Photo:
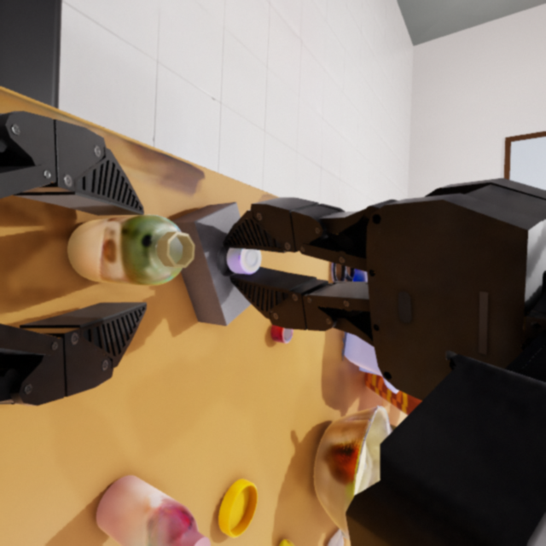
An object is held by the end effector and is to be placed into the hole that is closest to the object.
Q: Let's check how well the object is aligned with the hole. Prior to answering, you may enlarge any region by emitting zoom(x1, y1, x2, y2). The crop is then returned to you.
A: zoom(170, 220, 270, 320)
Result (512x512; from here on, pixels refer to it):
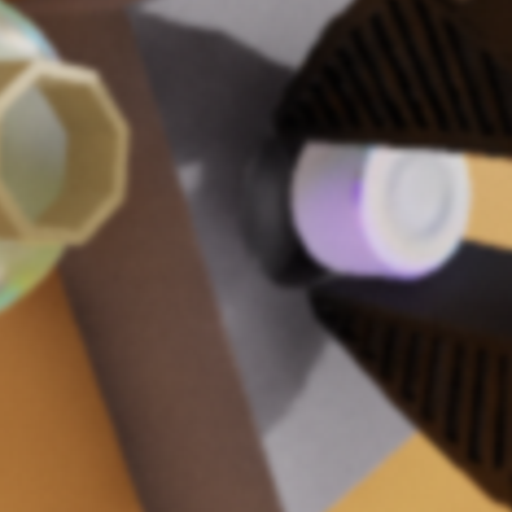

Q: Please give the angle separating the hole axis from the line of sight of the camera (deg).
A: 49 deg

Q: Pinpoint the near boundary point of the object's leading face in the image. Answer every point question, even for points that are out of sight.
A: (286, 193)

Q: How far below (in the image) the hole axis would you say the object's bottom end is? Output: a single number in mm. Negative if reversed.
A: -2.0

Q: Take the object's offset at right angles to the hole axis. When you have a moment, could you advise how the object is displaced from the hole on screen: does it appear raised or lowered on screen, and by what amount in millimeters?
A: Raised, 2.0 mm

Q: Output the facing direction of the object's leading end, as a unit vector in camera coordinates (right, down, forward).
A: [-0.74, -0.06, 0.67]

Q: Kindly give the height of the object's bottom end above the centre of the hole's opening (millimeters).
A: 5.0 mm

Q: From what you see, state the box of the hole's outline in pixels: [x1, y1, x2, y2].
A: [239, 126, 348, 288]

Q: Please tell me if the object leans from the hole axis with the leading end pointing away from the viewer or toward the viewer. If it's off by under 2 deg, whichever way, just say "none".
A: away

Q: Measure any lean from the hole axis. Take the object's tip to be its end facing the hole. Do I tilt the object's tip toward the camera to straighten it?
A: Yes.

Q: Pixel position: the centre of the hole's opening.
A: (295, 207)

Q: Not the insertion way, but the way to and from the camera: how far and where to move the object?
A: 5.6 mm closer to the camera

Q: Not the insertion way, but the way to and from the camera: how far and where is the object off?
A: 5.6 mm too far from the camera

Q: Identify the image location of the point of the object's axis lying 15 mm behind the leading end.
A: (417, 197)

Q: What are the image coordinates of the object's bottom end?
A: (346, 194)

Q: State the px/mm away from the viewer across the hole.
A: 4.5

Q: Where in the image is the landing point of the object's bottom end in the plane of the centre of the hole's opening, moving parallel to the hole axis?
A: (320, 194)
